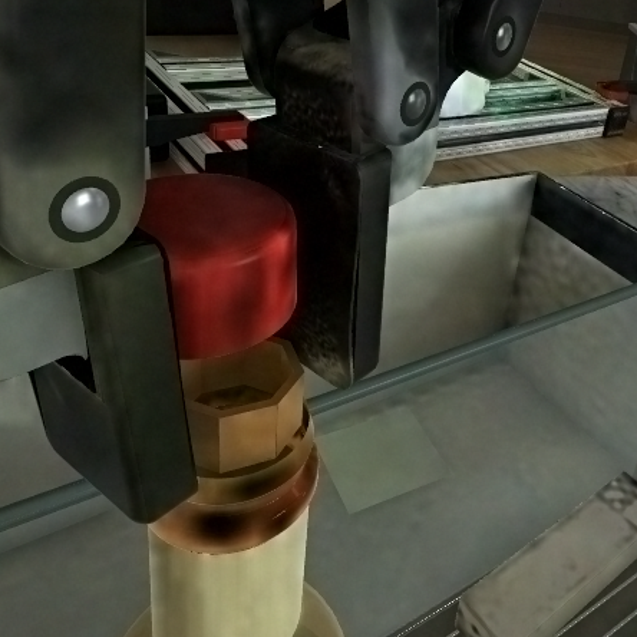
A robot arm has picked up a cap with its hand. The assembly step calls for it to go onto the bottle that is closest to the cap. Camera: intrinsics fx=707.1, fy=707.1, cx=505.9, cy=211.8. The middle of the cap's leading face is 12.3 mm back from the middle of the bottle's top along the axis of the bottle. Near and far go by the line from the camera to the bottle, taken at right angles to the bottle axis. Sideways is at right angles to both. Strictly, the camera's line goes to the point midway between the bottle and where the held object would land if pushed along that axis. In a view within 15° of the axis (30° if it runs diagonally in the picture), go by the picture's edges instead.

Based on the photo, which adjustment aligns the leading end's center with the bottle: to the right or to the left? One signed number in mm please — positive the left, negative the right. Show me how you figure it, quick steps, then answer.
Leading end at (202, 301), bottle at (233, 369)
Gap along the axis ≈ 12.3 mm
Pushed straight on, it lands at (204, 372)
Its miss has a component of 29.5 px to the left
Scale that way ≈ 7.55 px/mm
Offset = 29.5 / 7.55 = 3.9 mm
Answer: -3.9
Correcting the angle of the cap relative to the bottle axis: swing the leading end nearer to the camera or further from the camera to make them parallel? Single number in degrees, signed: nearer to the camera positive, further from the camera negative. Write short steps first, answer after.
If it were straight, the cap would be seen about 55° from end-on
It's seen about 55° from end-on
Its rear end leans 55 - 55 = 0°
Answer: 0
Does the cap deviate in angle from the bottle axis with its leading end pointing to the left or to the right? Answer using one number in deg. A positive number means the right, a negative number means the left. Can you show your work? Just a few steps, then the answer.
Leading end at (202, 301)
10 mm back along its center line: (197, 237)
If it were straight, that would be at (200, 236)
The difference has a component of 3.3 px to the left
At about 8.5 px/mm, that's 3.3 / 8.5 = 0.4 mm
Its rear end leans asin(0.4 / 10) = 2° that way, so its leading end points to the right
Answer: +2
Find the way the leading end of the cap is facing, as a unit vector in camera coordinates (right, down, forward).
[-0.14, 0.87, 0.47]
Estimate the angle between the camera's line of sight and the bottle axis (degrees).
50 degrees
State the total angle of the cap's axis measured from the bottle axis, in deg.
2 degrees
